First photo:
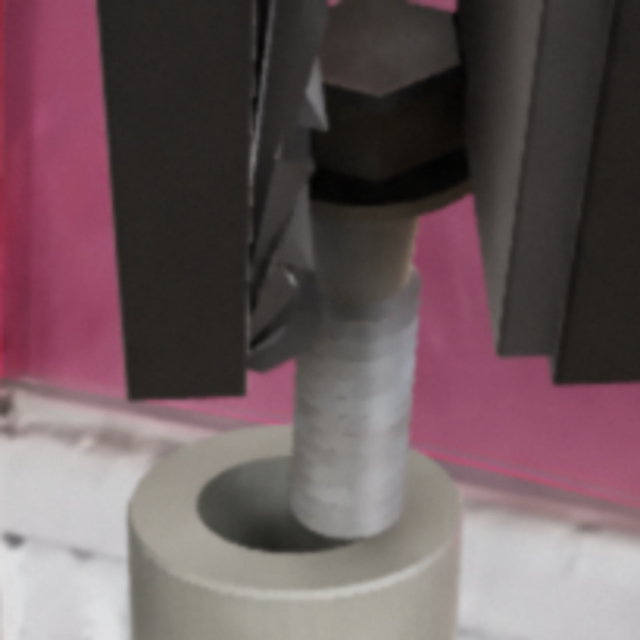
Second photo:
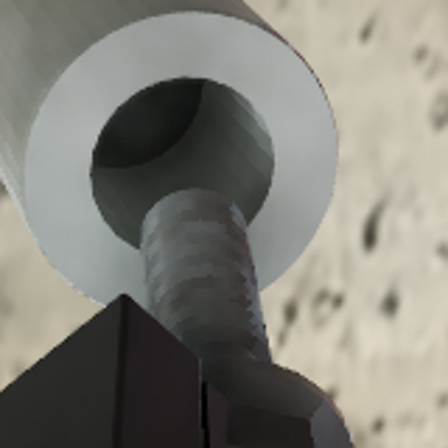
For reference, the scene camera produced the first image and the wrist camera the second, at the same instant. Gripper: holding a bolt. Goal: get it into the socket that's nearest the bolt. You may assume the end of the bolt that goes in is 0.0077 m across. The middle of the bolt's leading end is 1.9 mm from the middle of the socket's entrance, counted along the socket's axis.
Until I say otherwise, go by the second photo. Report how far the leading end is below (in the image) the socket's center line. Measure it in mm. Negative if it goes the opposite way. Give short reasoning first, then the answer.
Leading end at (193, 236), socket at (183, 168)
Gap along the axis ≈ 1.9 mm
Pushed straight in, it lands at (187, 228)
Its miss has a component of 60.5 px down in the image
Scale that way ≈ 13.14 px/mm
Offset = 60.5 / 13.14 = 4.6 mm
=> +4.6

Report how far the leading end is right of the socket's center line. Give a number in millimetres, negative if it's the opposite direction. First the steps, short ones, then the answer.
Leading end at (193, 236), socket at (183, 168)
Gap along the axis ≈ 1.9 mm
Pushed straight in, it lands at (187, 228)
Its miss has a component of 3.5 px right
Scale that way ≈ 13.53 px/mm
Offset = 3.5 / 13.53 = 0.3 mm
=> +0.3

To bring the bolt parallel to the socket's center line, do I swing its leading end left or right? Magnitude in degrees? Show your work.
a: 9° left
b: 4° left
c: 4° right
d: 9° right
Leading end at (193, 236)
20 mm back along its center line: (215, 382)
If it were straight, that would be at (265, 335)
The difference has a component of 48.1 px left
At about 15.09 px/mm, that's 48.1 / 15.09 = 3.2 mm
Its tail end leans asin(3.2 / 20) = 9° that way, so its leading end points right
=> a

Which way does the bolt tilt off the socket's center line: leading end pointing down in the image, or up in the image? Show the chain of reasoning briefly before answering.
Leading end at (193, 236)
20 mm back along its center line: (215, 382)
If it were straight, that would be at (265, 335)
The difference has a component of 44.9 px down in the image
At about 14.46 px/mm, that's 44.9 / 14.46 = 3.1 mm
Its tail end leans asin(3.1 / 20) = 9° that way, so its leading end points up in the image
=> Up
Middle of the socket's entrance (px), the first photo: (292, 503)
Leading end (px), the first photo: (346, 499)
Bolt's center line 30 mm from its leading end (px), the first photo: (367, 144)
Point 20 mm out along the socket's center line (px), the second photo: (253, 258)
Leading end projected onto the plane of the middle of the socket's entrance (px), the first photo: (346, 523)
